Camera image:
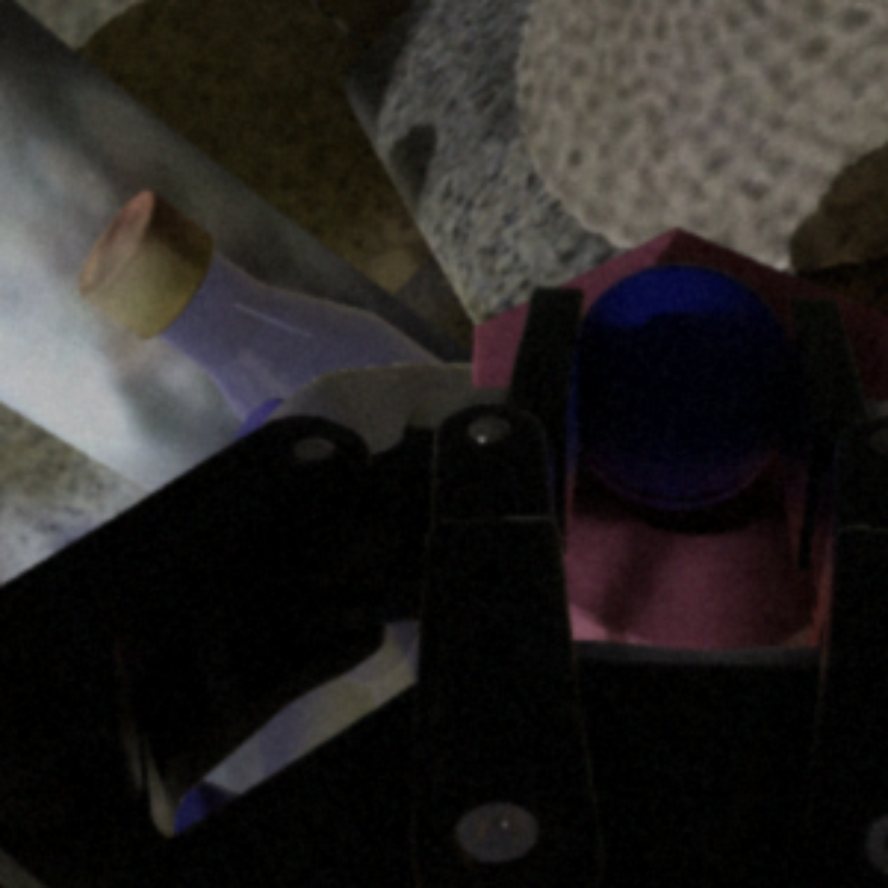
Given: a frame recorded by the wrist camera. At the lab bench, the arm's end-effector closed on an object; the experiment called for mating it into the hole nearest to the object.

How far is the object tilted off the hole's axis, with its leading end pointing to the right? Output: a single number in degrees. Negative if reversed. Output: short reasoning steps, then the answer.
Leading end at (676, 413)
20 mm back along its center line: (684, 347)
If it were straight, that would be at (688, 342)
The difference has a component of 3.8 px to the left
At about 7.57 px/mm, that's 3.8 / 7.57 = 0.5 mm
Its back end leans asin(0.5 / 20) = 1° that way, so its leading end points to the right
So: 1
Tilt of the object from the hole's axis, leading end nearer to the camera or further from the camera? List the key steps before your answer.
Leading end at (676, 413)
20 mm back along its center line: (684, 347)
If it were straight, that would be at (688, 342)
The difference has a component of 5.3 px nearer to the camera
At about 6.39 px/mm, that's 5.3 / 6.39 = 0.8 mm
Its back end leans asin(0.8 / 20) = 2° that way, so its leading end points further from the camera
So: Further
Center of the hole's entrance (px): (697, 429)
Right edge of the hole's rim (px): (811, 450)
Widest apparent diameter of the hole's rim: 228 px
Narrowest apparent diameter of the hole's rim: 201 px
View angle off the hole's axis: 28 degrees
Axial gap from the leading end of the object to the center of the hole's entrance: 4.7 mm
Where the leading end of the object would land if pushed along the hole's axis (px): (673, 428)
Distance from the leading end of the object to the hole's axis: 3.7 mm
